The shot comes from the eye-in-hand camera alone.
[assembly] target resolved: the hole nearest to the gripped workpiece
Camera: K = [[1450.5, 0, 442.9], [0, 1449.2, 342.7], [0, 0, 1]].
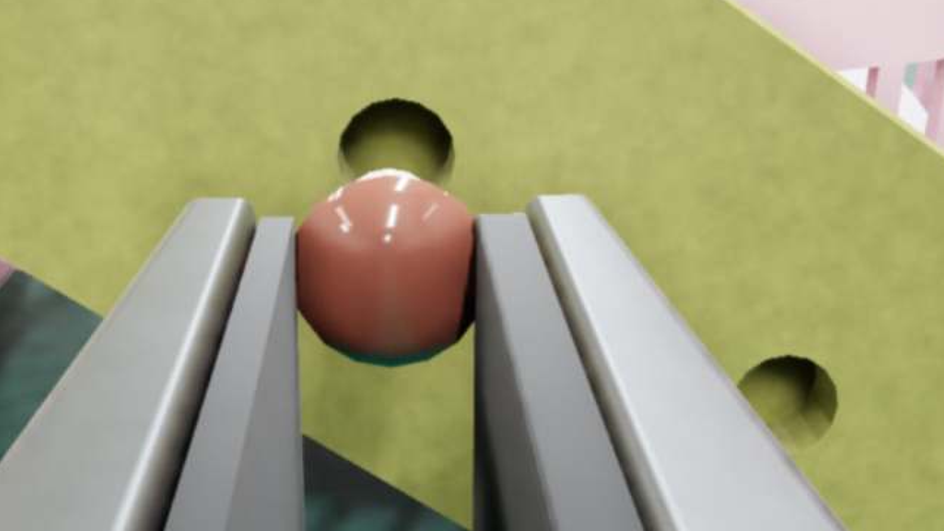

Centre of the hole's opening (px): (396, 157)
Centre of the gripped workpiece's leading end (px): (389, 216)
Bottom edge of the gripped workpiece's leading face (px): (390, 263)
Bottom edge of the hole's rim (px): (396, 214)
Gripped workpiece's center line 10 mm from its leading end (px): (390, 278)
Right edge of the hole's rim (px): (455, 156)
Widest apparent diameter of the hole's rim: 118 px
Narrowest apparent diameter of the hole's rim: 113 px
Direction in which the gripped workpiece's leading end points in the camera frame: [-0.04, -0.45, 0.89]
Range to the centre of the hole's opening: 12.5 cm
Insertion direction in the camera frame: [-0.03, -0.36, 0.93]
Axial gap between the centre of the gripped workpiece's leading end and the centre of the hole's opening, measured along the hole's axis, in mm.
Can't tell exactly from nearly end-on: probably 24 to 38 mm. A look from the side would help.
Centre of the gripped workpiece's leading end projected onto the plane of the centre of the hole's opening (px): (389, 126)
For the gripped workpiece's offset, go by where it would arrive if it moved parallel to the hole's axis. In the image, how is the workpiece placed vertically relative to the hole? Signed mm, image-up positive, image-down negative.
+2.7 mm
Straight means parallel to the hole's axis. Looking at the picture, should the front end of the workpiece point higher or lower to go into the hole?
lower
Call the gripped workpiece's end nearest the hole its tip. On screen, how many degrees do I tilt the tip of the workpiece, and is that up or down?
6°, down
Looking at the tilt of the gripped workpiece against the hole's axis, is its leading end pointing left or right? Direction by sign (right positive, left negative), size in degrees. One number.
0
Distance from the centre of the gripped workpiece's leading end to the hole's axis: 2.8 mm
